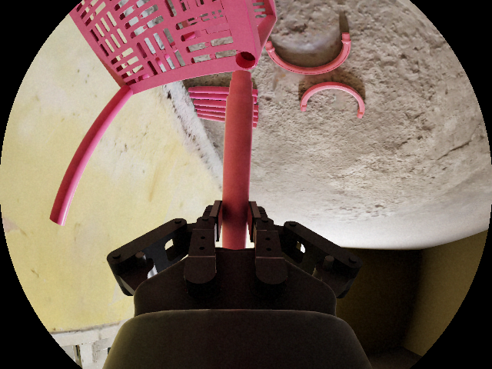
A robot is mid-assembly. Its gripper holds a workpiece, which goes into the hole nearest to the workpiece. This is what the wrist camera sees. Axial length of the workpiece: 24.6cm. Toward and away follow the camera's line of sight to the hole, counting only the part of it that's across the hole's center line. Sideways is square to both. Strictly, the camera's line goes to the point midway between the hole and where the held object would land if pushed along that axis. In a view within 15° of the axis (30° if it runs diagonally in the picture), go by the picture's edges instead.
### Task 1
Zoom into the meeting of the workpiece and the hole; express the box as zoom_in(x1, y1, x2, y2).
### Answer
zoom_in(180, 30, 290, 140)
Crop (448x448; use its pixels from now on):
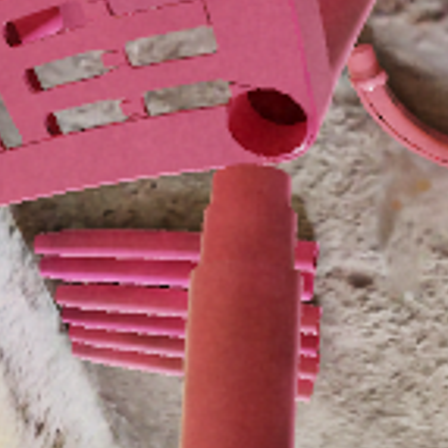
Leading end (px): [252, 180]
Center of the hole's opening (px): [267, 123]
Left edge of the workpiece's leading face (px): [213, 175]
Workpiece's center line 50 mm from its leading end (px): [240, 387]
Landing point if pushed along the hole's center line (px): [280, 126]
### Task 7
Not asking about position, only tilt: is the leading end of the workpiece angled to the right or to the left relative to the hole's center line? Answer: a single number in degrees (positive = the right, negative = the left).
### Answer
-20
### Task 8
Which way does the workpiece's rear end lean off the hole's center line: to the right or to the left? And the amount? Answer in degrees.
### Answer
Right, 20°
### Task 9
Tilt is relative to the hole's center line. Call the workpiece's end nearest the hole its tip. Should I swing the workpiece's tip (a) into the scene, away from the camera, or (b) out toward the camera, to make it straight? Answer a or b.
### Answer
a
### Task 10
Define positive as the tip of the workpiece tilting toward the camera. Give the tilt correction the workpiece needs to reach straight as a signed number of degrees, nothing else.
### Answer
-30
